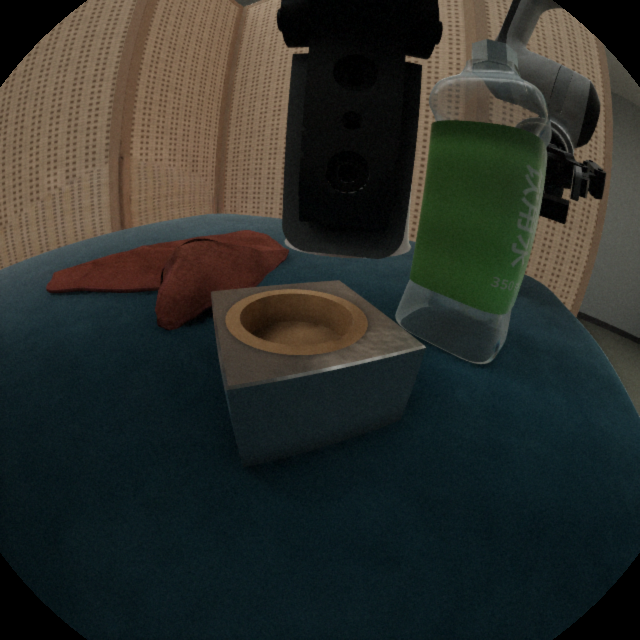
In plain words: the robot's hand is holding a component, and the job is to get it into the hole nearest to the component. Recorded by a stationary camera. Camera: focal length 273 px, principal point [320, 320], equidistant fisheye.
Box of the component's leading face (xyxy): [284, 228, 411, 258]
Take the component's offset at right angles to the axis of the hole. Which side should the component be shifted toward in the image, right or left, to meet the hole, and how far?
Left, 12 mm
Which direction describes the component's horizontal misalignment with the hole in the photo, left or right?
Right
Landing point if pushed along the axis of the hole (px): [338, 320]
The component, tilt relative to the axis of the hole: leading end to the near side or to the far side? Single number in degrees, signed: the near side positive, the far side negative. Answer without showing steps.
-3
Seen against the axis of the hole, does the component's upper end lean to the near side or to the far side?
Near side
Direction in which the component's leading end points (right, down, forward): [0.00, 0.86, 0.50]
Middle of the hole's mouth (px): [297, 314]
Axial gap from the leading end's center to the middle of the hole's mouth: 24 mm
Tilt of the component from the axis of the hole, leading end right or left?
Right
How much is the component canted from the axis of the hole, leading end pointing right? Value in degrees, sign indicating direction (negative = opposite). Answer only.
4
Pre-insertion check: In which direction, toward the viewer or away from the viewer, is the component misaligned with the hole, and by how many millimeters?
Toward the viewer, 1 mm
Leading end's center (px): [348, 240]
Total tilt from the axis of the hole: 5°
